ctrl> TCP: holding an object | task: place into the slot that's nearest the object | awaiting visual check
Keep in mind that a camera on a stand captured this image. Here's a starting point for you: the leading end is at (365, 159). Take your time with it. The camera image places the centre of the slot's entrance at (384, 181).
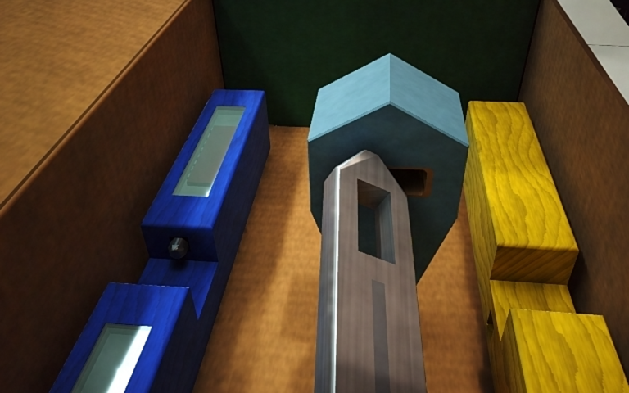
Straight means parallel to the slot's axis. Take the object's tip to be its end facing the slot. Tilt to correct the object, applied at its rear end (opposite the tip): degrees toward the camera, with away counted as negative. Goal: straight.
8°
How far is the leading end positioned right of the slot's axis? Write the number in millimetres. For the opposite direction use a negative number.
-5
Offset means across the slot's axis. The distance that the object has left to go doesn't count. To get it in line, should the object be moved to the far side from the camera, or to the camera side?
To the far side from the camera, 8 mm.
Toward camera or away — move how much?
8 mm away from the camera.
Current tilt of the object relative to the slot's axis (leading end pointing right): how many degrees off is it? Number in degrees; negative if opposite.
-3
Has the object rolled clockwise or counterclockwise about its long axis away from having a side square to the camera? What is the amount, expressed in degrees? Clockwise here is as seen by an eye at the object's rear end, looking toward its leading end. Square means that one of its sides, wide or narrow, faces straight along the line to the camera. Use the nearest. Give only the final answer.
Clockwise, 32°
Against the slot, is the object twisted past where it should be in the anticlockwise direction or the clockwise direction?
clockwise
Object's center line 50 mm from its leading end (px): (370, 333)
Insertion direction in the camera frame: [0.11, -0.61, 0.79]
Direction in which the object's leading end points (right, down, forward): [0.04, -0.71, 0.70]
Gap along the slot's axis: 2 mm
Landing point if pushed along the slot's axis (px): (365, 156)
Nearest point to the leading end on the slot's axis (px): (384, 184)
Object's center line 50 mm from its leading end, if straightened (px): (355, 311)
